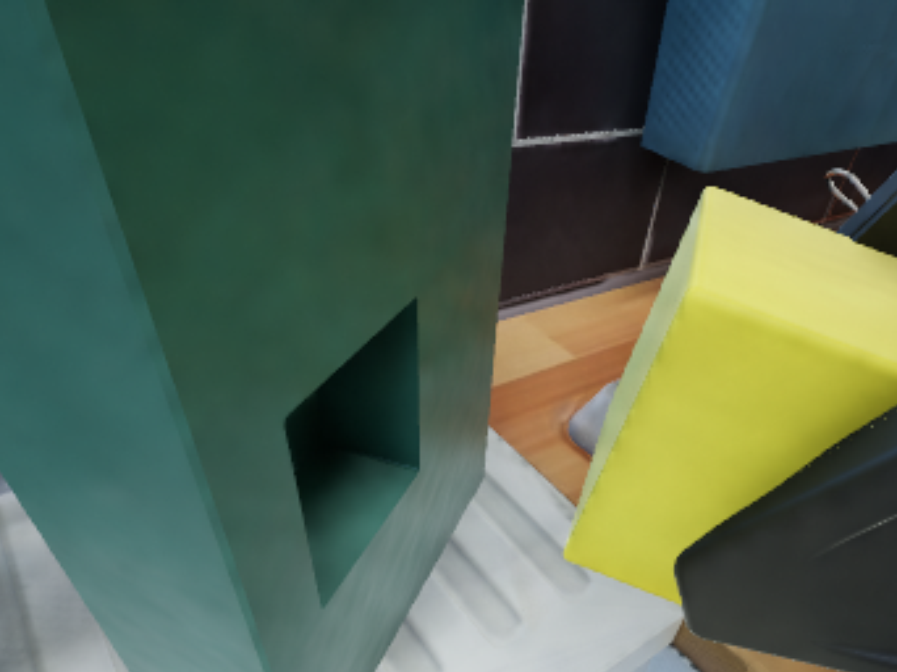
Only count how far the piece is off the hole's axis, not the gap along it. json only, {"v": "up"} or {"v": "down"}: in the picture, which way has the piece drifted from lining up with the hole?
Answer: {"v": "up"}
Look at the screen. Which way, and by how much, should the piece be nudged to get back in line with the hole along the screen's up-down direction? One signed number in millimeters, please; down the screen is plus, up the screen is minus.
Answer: +16.8 mm
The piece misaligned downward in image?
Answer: No
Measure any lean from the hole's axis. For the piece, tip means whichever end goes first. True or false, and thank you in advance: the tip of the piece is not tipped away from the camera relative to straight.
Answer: True
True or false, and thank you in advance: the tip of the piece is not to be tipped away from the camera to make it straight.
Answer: False
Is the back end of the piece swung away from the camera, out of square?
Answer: Yes
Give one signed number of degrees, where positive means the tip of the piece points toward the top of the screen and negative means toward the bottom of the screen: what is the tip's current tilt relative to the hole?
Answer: 5.8
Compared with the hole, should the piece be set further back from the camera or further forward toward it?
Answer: Further back
